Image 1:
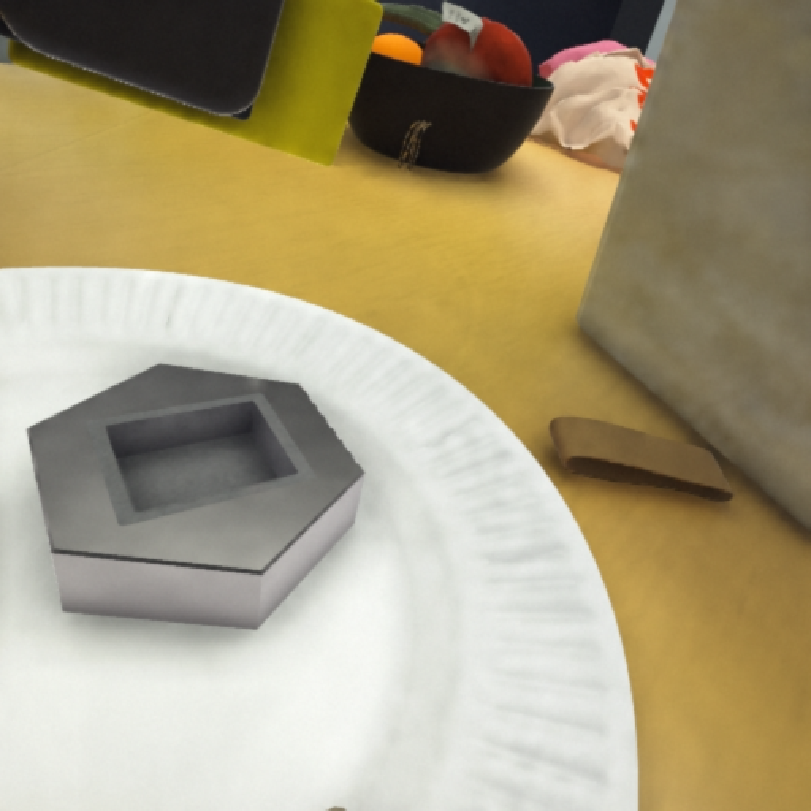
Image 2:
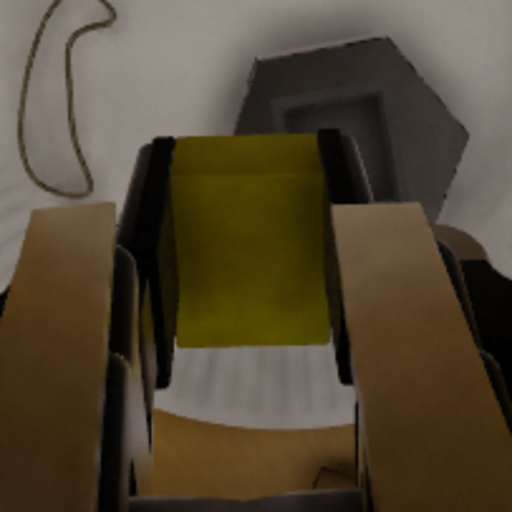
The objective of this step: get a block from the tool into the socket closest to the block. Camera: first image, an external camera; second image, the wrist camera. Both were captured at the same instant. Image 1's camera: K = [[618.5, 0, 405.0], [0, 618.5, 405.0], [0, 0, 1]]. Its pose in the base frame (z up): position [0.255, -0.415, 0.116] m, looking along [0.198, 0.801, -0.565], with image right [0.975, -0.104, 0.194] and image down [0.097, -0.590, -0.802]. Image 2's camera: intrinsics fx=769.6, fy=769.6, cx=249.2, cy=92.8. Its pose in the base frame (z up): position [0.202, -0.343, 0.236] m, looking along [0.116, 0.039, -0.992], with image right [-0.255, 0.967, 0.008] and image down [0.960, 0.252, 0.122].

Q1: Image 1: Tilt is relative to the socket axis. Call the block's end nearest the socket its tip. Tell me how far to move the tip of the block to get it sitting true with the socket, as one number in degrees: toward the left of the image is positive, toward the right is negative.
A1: -12°
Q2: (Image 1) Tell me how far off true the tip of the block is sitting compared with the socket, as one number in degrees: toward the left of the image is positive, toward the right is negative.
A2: 12°
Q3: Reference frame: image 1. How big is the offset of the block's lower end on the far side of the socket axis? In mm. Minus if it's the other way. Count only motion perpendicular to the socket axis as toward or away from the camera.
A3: -27.5
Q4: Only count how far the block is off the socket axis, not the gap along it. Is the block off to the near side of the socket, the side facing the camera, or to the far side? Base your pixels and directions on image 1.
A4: near
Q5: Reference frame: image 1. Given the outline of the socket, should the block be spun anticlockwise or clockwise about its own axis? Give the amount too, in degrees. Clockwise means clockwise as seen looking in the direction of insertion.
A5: Anticlockwise, 9°
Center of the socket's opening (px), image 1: (201, 449)
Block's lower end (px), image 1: (177, 93)
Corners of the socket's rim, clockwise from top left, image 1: (104, 425), (253, 400), (299, 473), (134, 513)
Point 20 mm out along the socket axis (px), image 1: (202, 376)
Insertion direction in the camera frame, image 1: [-0.19, 0.80, 0.56]
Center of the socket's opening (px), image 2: (342, 159)
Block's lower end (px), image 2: (250, 214)
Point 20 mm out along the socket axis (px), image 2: (351, 174)
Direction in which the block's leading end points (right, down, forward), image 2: [-0.01, -0.33, 0.94]
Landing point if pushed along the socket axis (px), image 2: (247, 137)
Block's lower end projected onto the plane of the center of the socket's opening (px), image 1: (183, 544)
